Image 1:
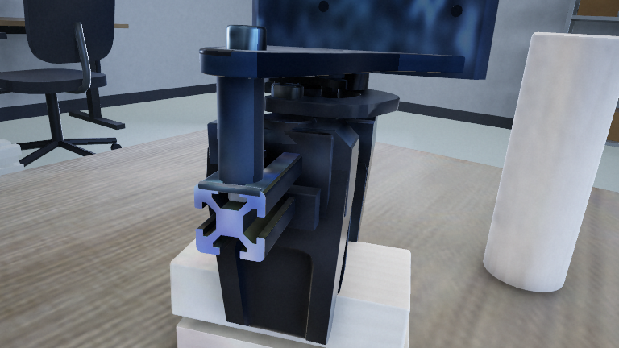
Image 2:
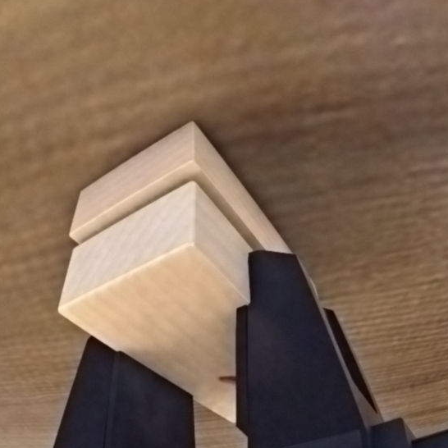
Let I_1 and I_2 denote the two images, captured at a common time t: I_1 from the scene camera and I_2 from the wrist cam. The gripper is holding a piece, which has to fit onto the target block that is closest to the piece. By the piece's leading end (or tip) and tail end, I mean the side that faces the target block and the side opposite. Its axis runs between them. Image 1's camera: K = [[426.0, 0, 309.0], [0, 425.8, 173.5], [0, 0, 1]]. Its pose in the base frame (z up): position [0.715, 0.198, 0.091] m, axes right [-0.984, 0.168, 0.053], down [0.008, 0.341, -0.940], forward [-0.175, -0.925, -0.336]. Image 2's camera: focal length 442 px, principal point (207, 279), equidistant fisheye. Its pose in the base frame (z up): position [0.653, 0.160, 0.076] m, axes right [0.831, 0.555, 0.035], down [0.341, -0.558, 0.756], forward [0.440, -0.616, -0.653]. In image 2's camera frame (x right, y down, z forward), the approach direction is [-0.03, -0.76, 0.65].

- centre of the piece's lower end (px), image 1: (294, 305)
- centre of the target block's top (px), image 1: (299, 313)
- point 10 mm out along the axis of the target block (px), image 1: (301, 282)
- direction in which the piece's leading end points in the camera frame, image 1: [-0.07, 0.95, 0.32]
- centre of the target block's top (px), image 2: (214, 288)
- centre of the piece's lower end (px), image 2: (217, 300)
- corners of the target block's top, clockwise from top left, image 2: (66, 237), (194, 159), (327, 326), (227, 364)
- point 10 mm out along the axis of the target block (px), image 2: (217, 326)
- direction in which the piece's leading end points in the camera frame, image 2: [-0.01, -0.76, 0.65]
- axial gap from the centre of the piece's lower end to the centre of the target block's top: 1.9 mm
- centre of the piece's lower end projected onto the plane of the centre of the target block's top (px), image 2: (216, 293)
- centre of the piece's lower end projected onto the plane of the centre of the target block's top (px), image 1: (293, 310)
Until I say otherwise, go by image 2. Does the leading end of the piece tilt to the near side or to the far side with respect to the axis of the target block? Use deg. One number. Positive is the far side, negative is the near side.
0
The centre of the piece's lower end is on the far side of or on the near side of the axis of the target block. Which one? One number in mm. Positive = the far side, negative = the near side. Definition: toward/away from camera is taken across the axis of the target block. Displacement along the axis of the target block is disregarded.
1.9
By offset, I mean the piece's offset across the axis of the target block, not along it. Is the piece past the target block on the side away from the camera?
Yes
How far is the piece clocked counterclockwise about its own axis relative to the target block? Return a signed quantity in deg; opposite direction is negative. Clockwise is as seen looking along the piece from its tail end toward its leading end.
0
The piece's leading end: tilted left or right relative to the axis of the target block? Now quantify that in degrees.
right, 1°
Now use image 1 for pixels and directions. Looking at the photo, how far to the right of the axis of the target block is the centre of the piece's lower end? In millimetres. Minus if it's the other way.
-1.6
